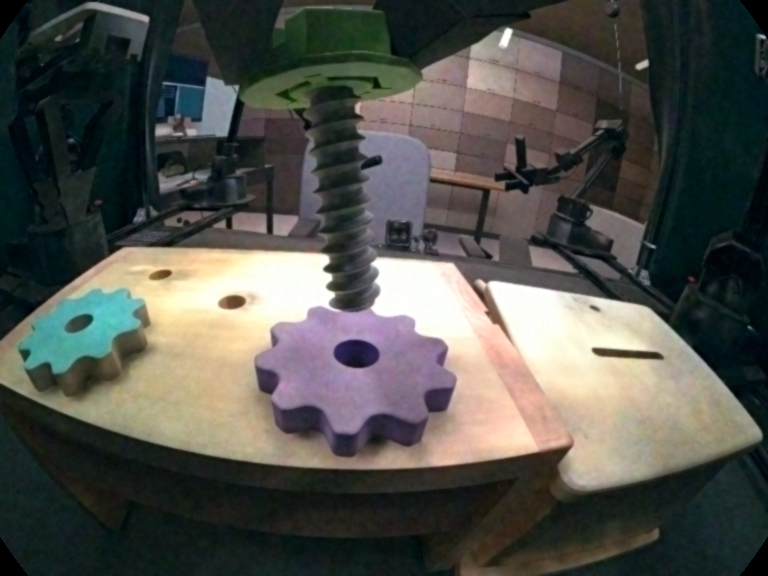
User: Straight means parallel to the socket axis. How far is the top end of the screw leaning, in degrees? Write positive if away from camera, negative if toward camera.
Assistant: +3°

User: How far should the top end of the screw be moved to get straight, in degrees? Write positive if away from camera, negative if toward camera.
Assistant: -3°

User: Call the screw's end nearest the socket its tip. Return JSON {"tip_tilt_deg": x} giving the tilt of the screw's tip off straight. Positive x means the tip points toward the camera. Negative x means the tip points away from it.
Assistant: {"tip_tilt_deg": 3}

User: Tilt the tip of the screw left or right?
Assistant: Left

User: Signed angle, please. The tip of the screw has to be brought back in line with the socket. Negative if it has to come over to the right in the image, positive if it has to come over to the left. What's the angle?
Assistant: 11°

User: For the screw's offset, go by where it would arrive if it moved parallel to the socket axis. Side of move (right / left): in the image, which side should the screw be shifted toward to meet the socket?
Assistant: Right

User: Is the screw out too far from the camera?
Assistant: No

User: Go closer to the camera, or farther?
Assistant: Farther.

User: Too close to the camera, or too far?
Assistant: Too close.
